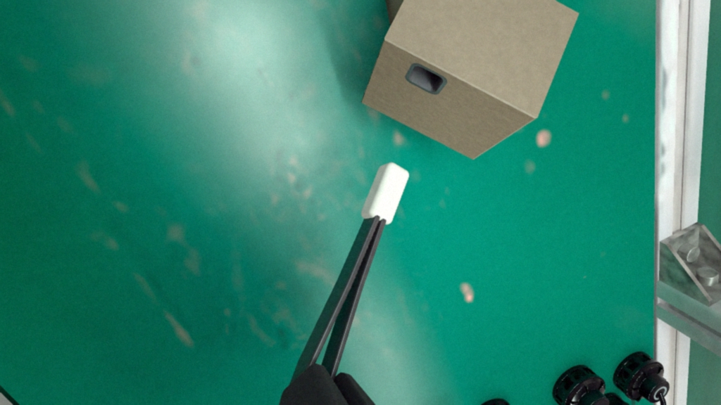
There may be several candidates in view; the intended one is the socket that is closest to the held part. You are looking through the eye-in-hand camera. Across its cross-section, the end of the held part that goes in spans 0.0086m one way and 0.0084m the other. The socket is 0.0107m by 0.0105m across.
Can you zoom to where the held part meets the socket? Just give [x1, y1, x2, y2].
[290, 60, 580, 350]
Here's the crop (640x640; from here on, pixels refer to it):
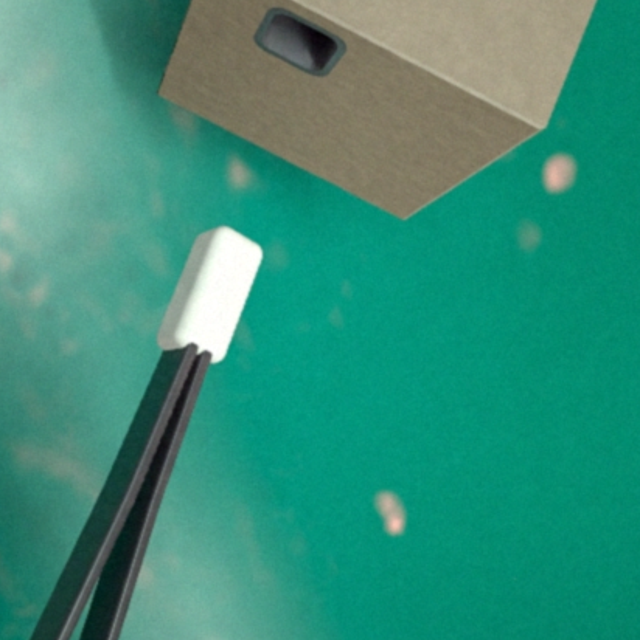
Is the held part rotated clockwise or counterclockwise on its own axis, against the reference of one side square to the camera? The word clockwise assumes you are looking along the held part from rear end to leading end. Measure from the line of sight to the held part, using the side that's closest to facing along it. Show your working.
Across its leading end, its midline runs from (209, 225) to (254, 252)
Square to the camera, that would run from (205, 228) to (258, 249)
So it's rolled about 24° clockwise
=> Clockwise
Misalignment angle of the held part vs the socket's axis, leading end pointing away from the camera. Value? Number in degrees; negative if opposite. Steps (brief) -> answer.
If it were straight, the held part would be seen about 71° from end-on
It's seen about 68° from end-on
Its rear end leans 71 - 68 = 3° toward the camera, so its leading end points away from the camera
=> 3
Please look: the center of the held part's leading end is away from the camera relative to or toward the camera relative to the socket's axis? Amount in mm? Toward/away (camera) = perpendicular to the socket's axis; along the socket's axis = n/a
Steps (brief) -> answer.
Leading end at (232, 238), socket at (298, 43)
Gap along the axis ≈ 30.7 mm
Pushed straight in, it lands at (313, 65)
Its miss has a component of 14.0 px away from the camera
Scale that way ≈ 3.5 px/mm
Offset = 14.0 / 3.5 = 4.0 mm
=> Away, 4.0 mm
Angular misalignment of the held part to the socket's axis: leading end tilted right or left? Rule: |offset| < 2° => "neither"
Left
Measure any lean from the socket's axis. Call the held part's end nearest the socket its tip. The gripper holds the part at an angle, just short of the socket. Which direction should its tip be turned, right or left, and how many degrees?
Right, 3 degrees
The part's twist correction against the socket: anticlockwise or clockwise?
The twist correction is anticlockwise.
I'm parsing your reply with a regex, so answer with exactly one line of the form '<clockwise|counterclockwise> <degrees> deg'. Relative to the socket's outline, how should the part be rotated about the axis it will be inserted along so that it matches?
counterclockwise 17 deg
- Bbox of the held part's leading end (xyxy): [195, 219, 270, 256]
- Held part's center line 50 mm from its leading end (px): (102, 568)
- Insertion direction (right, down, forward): [0.42, -0.88, 0.21]
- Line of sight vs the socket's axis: 59°
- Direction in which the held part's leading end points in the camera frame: [0.36, -0.89, 0.28]
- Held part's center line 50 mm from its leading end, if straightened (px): (81, 558)
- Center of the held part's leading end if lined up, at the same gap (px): (214, 220)
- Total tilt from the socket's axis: 5°
